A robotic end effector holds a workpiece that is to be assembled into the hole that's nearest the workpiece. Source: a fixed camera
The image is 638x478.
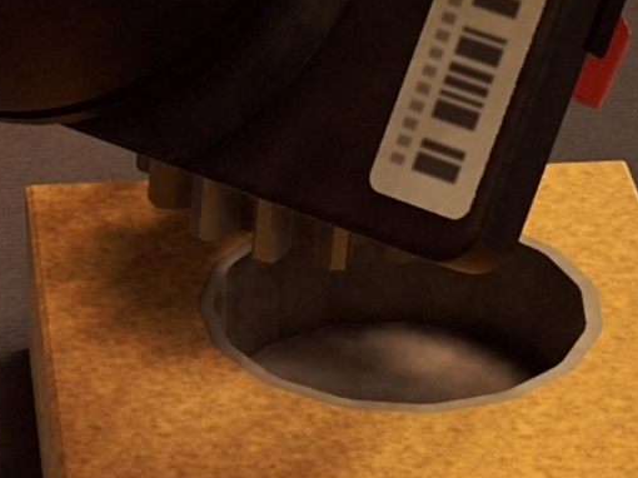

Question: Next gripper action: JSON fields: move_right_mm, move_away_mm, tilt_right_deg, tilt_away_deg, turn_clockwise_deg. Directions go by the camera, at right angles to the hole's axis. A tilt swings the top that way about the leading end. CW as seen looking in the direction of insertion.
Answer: {"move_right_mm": 10.5, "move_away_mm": -10.9, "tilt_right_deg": -3, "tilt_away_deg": 2, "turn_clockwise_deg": 0}
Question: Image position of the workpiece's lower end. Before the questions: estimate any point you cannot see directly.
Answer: (314, 176)
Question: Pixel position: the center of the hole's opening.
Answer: (399, 305)
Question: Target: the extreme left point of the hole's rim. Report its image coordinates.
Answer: (214, 299)
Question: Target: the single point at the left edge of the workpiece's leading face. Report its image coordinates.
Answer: (136, 162)
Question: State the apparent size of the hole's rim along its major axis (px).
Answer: 370 px
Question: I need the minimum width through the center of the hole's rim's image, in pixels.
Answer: 187 px
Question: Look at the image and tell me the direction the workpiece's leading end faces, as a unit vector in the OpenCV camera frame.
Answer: [-0.05, 0.84, 0.54]
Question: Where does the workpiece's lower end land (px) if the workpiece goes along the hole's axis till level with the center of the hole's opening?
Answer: (312, 256)
